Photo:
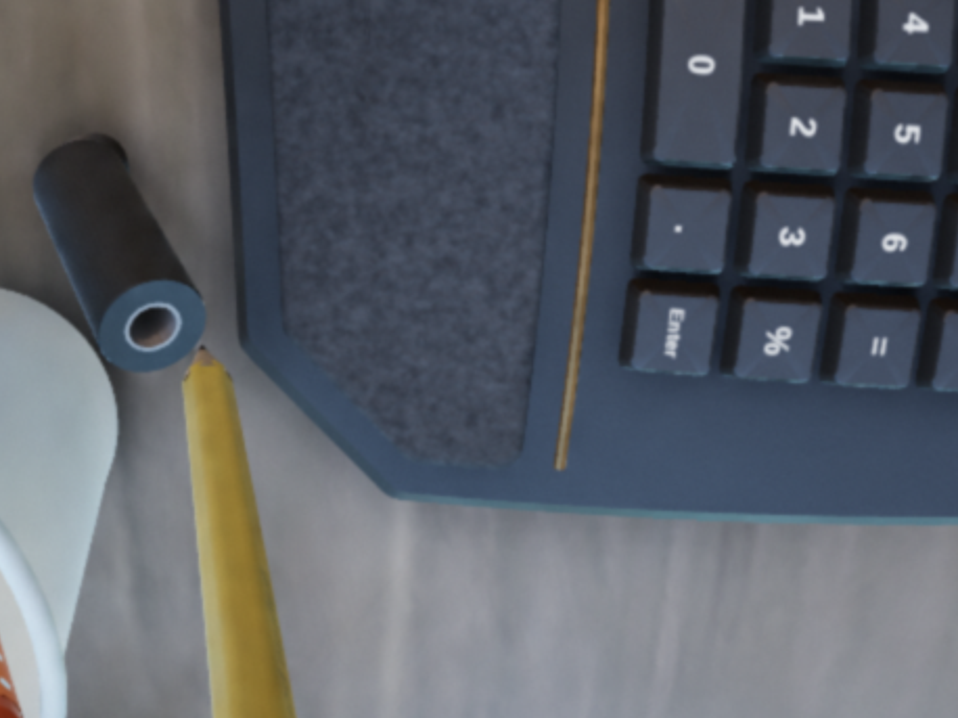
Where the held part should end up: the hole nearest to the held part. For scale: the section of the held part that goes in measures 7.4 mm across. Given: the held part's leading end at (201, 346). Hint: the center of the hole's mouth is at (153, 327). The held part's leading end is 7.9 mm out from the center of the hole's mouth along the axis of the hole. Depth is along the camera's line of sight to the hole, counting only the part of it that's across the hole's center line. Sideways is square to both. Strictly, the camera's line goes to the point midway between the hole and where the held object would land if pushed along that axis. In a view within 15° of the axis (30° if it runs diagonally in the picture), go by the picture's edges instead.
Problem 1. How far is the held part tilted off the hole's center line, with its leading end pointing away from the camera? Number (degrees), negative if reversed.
22

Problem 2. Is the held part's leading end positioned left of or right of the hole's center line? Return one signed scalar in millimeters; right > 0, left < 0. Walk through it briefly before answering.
Leading end at (201, 346), hole at (153, 327)
Gap along the axis ≈ 7.9 mm
Pushed straight in, it lands at (186, 319)
Its miss has a component of 33.5 px right
Scale that way ≈ 6.05 px/mm
Offset = 33.5 / 6.05 = 5.5 mm
So: 5.5

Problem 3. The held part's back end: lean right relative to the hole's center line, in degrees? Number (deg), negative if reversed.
-7

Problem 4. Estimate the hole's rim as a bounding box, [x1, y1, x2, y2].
[128, 306, 177, 347]

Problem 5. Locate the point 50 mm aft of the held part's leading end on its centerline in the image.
(222, 485)

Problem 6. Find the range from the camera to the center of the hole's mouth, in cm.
21.1 cm
